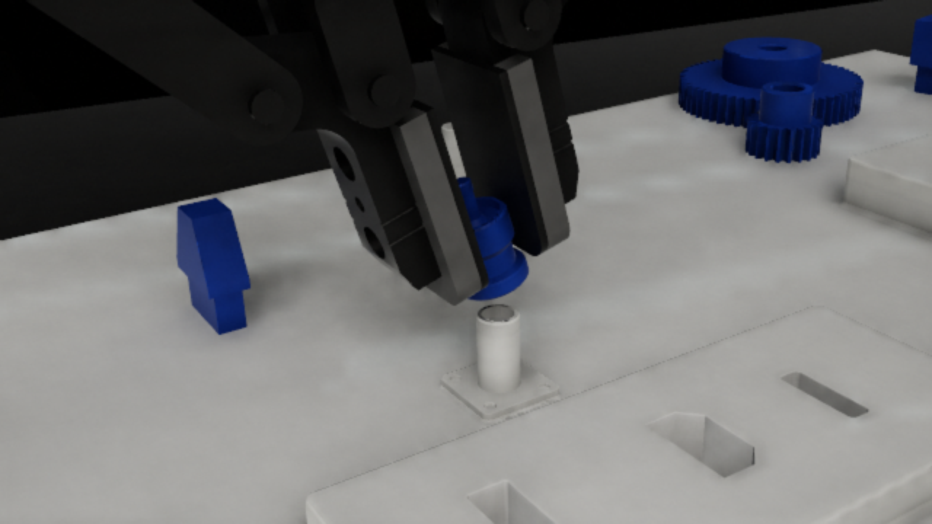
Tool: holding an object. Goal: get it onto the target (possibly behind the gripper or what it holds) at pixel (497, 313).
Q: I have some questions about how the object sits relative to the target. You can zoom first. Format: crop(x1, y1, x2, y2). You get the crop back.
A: crop(390, 100, 660, 370)
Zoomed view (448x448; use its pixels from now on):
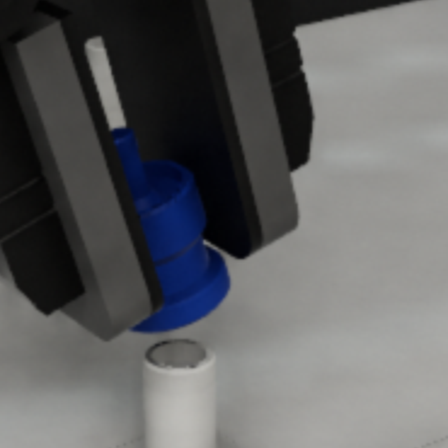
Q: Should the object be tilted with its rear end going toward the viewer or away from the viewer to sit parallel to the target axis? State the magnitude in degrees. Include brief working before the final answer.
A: If it were straight, the object would be seen about 65° from end-on
It's seen about 60° from end-on
Its rear end leans 65 - 60 = 5° toward the viewer, so its leading end points away from the viewer
Final answer: Away, 5 degrees
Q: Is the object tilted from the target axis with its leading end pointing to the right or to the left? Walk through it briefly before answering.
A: Leading end at (171,299)
20 mm back along its center line: (121,146)
If it were straight, that would be at (167,132)
The difference has a component of 46.2 px to the left
At about 9.22 px/mm, that's 46.2 / 9.22 = 5.0 mm
Its rear end leans asin(5.0 / 20) = 14° that way, so its leading end points to the right
Final answer: Right
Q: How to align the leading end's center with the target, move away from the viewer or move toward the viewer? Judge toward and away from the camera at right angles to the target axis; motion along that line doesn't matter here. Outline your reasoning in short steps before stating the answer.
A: Leading end at (171,299), target at (179,354)
Gap along the axis ≈ 6.1 mm
Pushed straight on, it lands at (172,346)
Its miss has a component of 7.8 px away from the viewer
Scale that way ≈ 3.95 px/mm
Offset = 7.8 / 3.95 = 2.0 mm
Final answer: Toward
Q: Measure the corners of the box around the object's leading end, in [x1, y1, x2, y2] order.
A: [110, 264, 231, 335]
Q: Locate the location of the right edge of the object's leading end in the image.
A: (231,284)
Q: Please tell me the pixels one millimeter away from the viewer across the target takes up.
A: 4.0
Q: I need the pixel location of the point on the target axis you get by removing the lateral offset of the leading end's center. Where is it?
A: (178,306)
